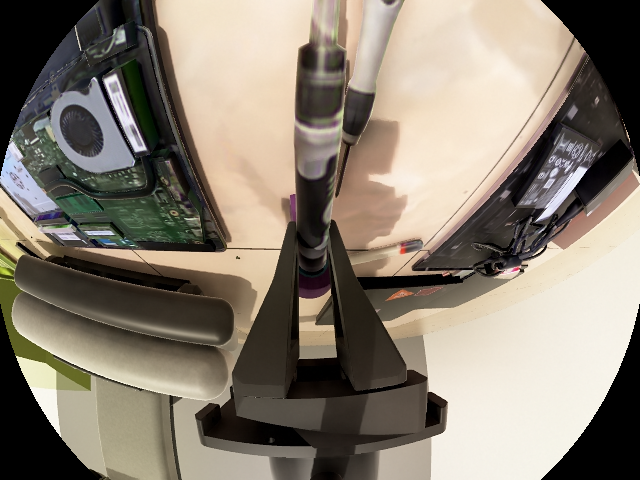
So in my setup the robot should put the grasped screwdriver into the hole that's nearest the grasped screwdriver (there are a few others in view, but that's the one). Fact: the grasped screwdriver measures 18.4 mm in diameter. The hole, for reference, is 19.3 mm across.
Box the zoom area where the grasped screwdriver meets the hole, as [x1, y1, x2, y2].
[250, 190, 360, 300]
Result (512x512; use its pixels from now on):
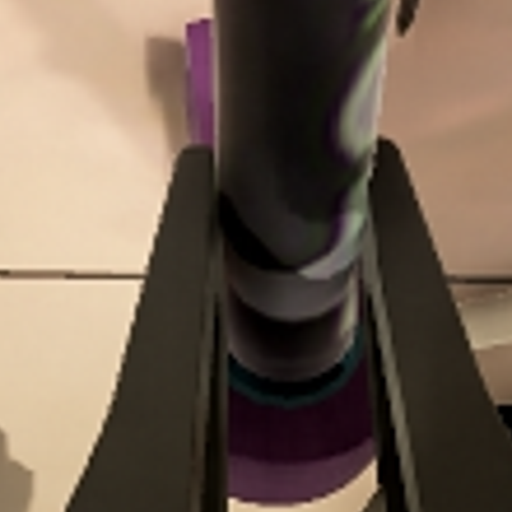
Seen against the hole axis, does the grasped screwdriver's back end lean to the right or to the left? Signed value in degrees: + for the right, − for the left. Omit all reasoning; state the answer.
-4
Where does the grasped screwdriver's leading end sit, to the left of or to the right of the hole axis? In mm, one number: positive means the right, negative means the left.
0
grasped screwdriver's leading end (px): (288, 323)
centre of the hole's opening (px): (285, 332)
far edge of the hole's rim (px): (297, 272)
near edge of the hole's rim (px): (272, 397)
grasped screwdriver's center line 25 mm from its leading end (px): (291, 230)
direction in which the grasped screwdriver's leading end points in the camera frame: [-0.05, 0.51, 0.86]
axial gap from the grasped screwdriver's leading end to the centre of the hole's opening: 3 mm
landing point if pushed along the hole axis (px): (286, 332)
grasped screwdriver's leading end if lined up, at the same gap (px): (287, 323)
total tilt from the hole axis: 4°
